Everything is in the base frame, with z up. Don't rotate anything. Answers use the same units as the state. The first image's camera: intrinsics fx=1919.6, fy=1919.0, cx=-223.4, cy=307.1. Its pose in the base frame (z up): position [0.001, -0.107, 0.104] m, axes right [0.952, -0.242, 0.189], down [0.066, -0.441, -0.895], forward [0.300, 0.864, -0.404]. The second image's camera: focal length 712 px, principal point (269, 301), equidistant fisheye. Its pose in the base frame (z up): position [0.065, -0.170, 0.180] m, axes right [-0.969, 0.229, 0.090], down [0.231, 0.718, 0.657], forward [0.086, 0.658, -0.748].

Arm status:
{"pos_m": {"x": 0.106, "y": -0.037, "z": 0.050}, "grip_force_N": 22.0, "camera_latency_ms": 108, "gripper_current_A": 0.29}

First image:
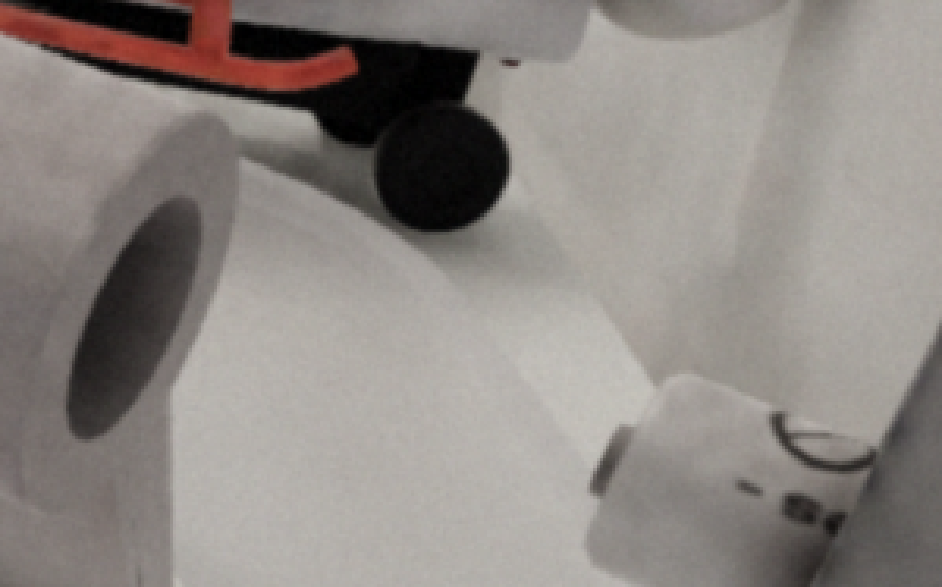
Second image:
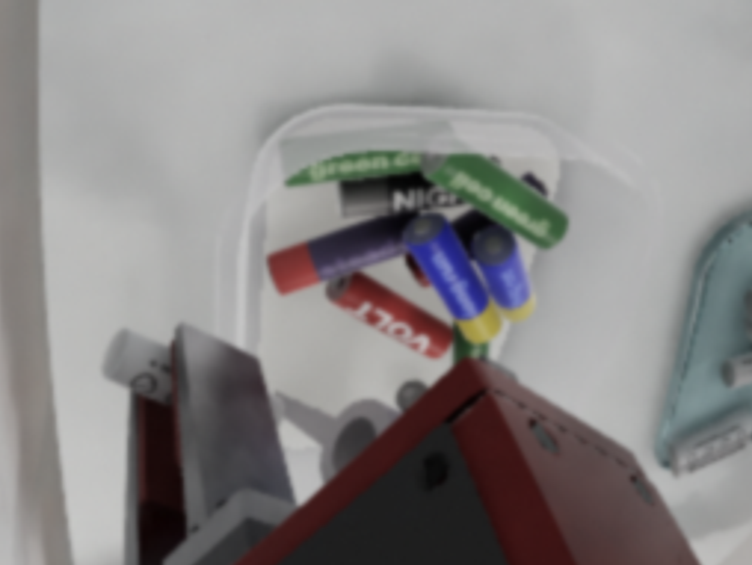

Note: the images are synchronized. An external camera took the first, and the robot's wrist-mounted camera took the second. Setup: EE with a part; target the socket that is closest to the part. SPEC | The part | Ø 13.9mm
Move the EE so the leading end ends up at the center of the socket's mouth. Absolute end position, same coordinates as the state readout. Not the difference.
{"x": 0.087, "y": -0.009, "z": 0.045}
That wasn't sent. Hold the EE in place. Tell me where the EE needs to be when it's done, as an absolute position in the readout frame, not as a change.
{"x": 0.106, "y": -0.037, "z": 0.050}
